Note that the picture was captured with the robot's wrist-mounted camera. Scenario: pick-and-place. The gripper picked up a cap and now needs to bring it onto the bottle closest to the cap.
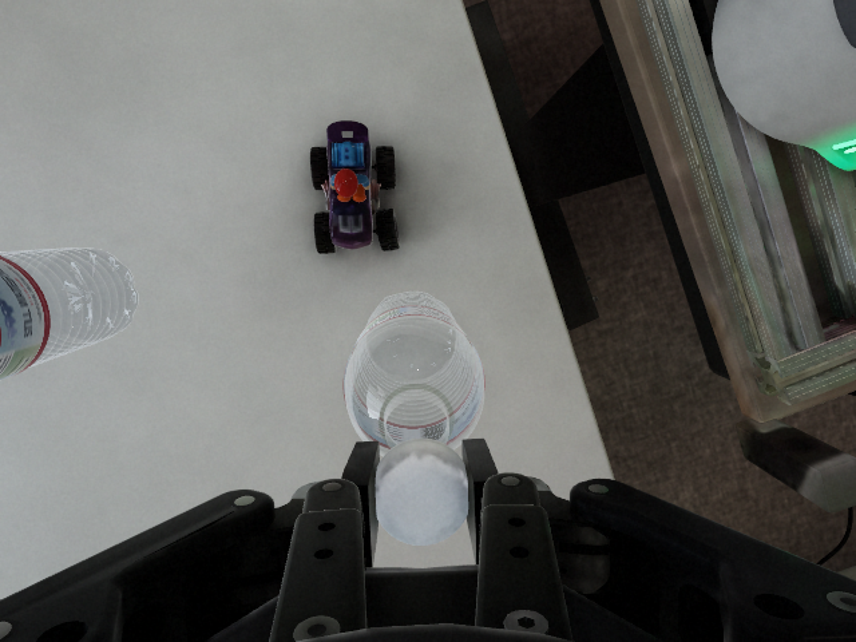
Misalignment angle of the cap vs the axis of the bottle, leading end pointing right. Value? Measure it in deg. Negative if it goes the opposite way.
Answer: +1

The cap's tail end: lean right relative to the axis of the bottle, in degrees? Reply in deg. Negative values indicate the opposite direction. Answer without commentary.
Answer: -1

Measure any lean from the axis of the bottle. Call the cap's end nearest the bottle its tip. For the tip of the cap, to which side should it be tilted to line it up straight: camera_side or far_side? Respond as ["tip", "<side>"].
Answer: ["tip", "camera_side"]

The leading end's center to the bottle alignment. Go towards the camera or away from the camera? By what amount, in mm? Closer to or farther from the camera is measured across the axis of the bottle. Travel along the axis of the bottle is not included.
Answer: Towards, 6.7 mm

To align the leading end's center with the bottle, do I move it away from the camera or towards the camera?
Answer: Towards

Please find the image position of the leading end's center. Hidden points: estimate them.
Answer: (421, 484)

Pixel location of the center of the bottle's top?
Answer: (417, 430)

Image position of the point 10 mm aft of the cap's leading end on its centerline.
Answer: (421, 498)

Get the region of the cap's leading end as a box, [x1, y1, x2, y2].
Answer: [373, 437, 468, 530]

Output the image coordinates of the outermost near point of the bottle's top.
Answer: (415, 399)

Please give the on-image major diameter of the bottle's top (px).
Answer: 65 px

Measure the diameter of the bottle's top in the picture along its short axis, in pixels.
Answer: 61 px

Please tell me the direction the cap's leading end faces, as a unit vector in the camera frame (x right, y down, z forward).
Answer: [-0.03, -0.09, 1.00]

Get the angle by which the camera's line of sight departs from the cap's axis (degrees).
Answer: 22 deg

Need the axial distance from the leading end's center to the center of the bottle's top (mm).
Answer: 26.5 mm

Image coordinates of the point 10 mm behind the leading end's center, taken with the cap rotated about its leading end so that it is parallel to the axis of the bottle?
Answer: (422, 500)

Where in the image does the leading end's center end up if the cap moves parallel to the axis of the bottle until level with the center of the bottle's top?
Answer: (418, 449)
